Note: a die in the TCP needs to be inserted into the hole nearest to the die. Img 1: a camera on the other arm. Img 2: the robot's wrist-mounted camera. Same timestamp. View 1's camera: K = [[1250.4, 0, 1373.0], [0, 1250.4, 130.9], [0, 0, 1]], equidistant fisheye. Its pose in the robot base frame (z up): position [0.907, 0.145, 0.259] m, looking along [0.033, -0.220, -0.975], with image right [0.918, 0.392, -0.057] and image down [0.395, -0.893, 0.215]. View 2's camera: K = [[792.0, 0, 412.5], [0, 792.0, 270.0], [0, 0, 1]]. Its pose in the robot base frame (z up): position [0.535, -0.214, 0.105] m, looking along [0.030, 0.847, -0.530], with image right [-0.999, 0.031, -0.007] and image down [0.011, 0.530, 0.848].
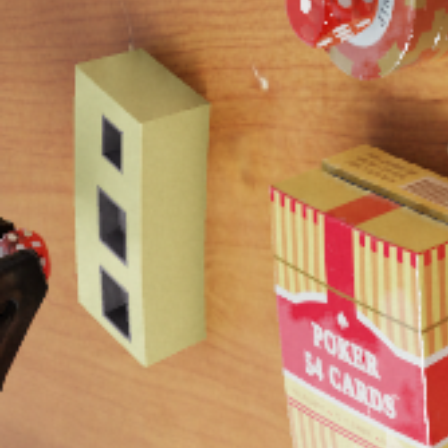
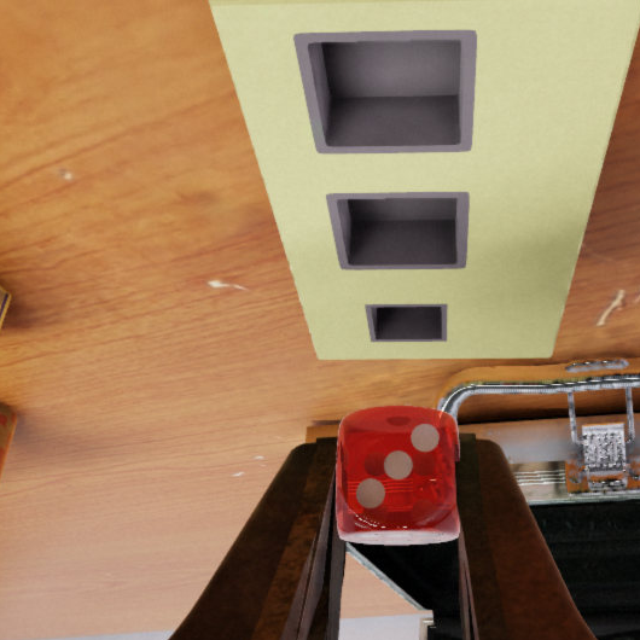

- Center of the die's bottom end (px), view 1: (41, 258)
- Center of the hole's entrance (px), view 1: (112, 226)
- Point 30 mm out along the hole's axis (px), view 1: (47, 251)
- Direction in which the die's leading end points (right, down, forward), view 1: [0.02, -0.11, 0.99]
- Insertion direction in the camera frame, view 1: [0.06, -0.21, 0.98]
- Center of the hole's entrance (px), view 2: (400, 233)
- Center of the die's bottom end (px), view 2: (398, 419)
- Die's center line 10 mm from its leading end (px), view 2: (399, 492)
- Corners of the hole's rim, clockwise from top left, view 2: (335, 199), (459, 197), (457, 264), (348, 265)
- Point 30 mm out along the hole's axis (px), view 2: (397, 406)
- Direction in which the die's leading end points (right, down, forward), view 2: [-0.01, -0.90, 0.43]
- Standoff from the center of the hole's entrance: 32.8 mm
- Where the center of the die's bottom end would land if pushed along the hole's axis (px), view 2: (402, 226)
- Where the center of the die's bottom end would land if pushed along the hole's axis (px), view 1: (111, 230)
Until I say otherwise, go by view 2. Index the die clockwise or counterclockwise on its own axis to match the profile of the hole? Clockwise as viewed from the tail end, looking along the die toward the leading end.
Counterclockwise
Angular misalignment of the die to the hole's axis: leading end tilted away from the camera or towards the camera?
Towards
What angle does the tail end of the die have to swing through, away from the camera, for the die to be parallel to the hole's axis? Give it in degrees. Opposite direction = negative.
-7
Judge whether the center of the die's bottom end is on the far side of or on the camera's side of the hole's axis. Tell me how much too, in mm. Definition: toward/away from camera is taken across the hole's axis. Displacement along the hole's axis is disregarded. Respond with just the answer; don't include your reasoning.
1.9 mm to the camera's side
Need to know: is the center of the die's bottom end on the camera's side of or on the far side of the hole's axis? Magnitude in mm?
1.9 mm to the camera's side
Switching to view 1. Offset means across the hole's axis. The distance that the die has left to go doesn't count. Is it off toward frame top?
No
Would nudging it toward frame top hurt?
No
